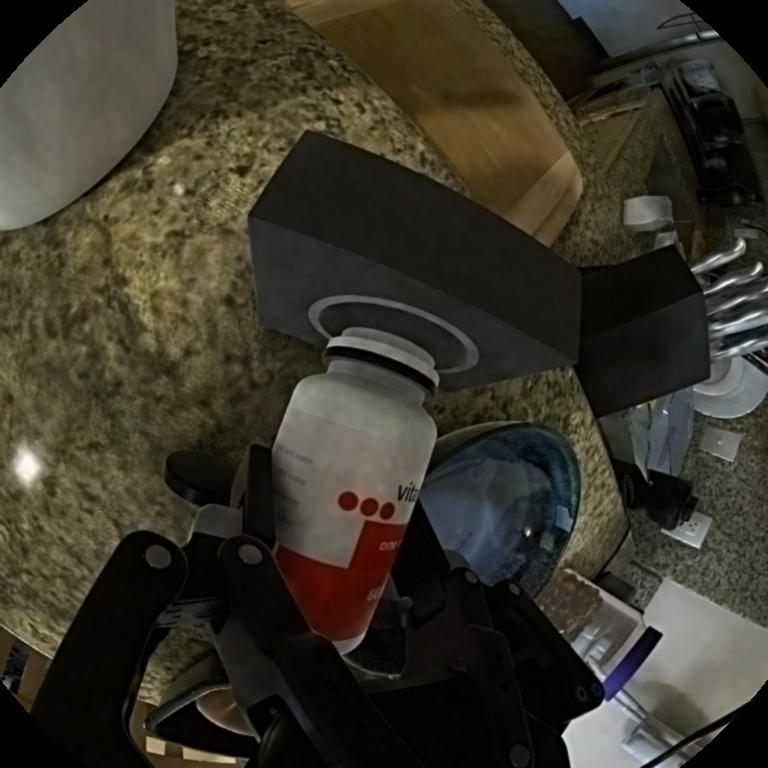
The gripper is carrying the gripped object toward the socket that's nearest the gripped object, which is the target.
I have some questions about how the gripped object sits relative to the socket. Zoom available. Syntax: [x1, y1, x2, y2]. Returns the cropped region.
[290, 250, 720, 680]
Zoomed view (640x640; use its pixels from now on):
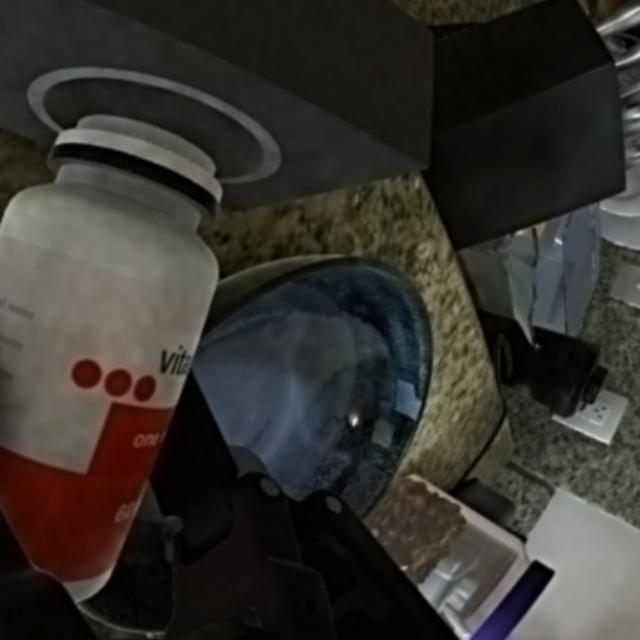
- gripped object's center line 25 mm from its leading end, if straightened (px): (116, 251)
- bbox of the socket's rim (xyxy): [42, 77, 264, 178]
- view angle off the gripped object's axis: 73°
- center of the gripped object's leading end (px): (145, 149)
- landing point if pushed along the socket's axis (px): (148, 140)
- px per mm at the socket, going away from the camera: 1.5
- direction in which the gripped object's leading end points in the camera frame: [0.32, -0.93, 0.20]
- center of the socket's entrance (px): (151, 135)
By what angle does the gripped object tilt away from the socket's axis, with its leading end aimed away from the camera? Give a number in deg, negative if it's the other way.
-1
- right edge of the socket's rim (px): (259, 168)
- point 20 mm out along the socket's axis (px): (127, 218)
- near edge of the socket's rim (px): (165, 88)
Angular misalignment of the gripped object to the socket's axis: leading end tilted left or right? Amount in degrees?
right, 3°
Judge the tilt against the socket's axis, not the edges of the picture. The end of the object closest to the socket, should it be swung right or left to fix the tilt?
It should be swung left.
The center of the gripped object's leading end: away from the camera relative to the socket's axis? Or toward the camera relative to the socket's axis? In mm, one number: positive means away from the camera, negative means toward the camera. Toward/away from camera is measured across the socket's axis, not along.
3.9
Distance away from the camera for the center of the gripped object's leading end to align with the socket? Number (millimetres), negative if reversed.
-3.9
